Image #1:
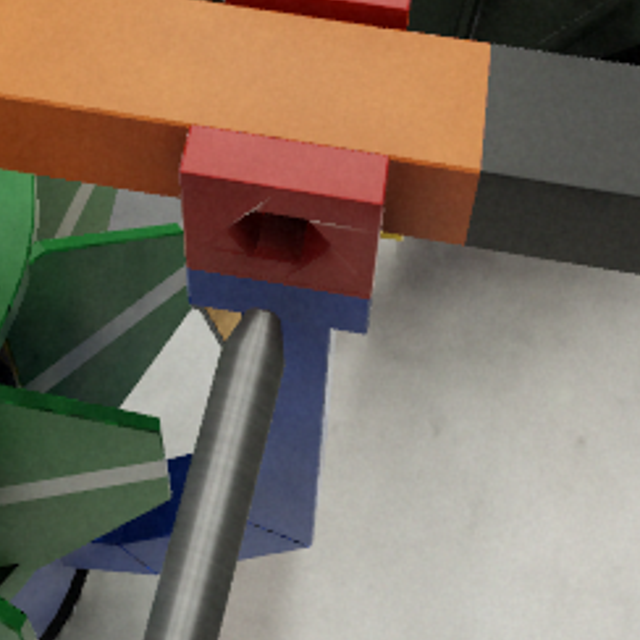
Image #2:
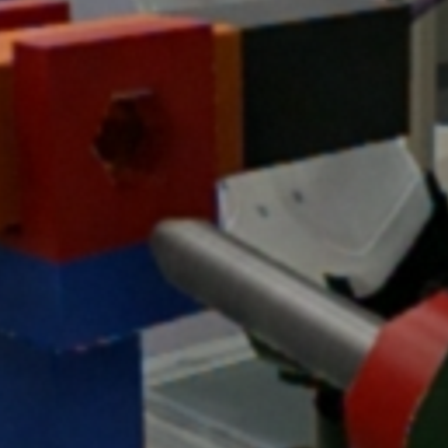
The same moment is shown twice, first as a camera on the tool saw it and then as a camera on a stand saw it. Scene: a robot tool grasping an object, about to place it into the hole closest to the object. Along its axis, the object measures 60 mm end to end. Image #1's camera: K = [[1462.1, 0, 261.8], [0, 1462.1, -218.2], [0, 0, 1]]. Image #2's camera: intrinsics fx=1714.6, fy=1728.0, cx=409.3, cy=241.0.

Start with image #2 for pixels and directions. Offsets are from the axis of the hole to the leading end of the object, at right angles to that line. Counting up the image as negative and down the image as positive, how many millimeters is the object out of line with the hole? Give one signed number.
+7 mm
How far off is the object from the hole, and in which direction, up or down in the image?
7 mm down
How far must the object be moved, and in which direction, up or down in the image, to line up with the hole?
7 mm up
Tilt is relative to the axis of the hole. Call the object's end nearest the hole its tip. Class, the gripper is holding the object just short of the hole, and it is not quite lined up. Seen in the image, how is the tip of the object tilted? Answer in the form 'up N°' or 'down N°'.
up 9°
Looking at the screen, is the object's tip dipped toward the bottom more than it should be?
No
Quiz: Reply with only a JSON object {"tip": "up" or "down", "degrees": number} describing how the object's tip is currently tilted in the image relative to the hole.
{"tip": "up", "degrees": 9}
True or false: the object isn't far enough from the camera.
False
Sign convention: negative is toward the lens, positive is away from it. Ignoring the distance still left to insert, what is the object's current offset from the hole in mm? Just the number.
2
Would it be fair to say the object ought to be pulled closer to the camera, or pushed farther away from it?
pulled
